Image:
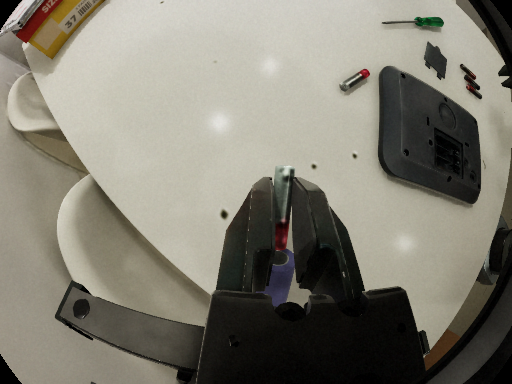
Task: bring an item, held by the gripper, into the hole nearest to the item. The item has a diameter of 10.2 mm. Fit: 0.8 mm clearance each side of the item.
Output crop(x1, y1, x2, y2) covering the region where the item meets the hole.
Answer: crop(220, 170, 320, 270)
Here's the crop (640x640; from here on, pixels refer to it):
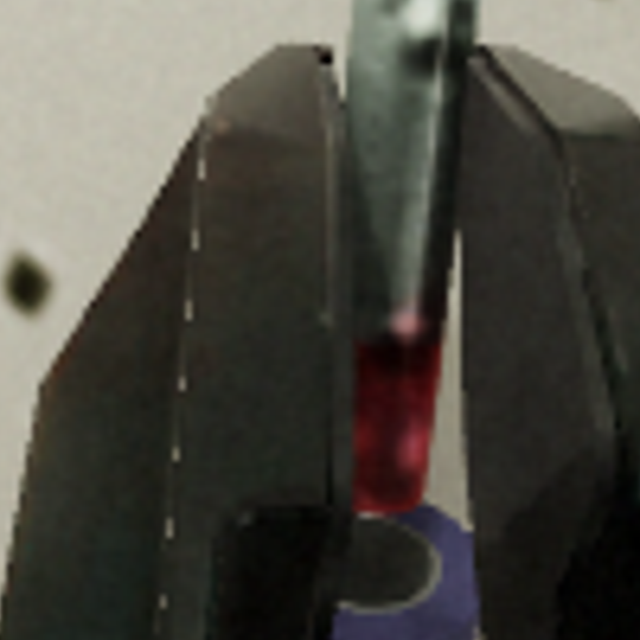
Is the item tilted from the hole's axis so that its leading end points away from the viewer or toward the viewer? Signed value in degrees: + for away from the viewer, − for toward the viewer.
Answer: -17
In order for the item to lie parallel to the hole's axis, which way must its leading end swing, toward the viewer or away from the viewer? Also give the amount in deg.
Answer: Away, 17 degrees
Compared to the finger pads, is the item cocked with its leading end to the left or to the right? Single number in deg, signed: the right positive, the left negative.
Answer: -2
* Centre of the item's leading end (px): [361, 509]
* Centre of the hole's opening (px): [364, 560]
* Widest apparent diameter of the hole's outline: 138 px
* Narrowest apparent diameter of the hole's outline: 87 px
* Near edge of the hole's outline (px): [357, 605]
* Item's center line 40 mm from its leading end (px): [413, 29]
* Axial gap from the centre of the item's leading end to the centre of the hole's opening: 5.6 mm
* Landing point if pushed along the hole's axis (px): [353, 560]
